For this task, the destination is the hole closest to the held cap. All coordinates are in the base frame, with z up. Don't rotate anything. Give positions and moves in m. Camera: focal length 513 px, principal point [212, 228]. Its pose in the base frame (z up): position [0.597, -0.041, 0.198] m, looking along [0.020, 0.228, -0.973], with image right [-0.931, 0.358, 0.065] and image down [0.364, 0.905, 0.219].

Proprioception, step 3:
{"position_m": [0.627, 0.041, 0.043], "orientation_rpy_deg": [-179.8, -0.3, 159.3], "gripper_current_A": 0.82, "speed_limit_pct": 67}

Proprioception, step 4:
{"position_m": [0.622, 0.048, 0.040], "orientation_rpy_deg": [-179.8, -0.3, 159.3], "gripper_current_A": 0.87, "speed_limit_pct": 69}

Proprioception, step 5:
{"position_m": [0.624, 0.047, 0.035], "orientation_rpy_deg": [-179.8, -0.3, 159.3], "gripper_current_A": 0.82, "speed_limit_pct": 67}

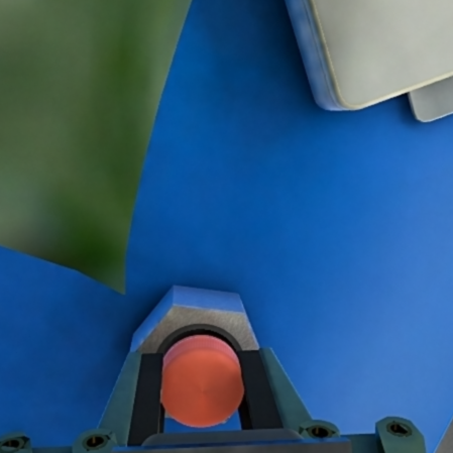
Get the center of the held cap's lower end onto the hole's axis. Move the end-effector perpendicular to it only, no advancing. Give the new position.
[0.625, 0.051, 0.035]

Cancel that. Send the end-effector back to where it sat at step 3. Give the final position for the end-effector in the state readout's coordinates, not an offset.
[0.627, 0.041, 0.043]
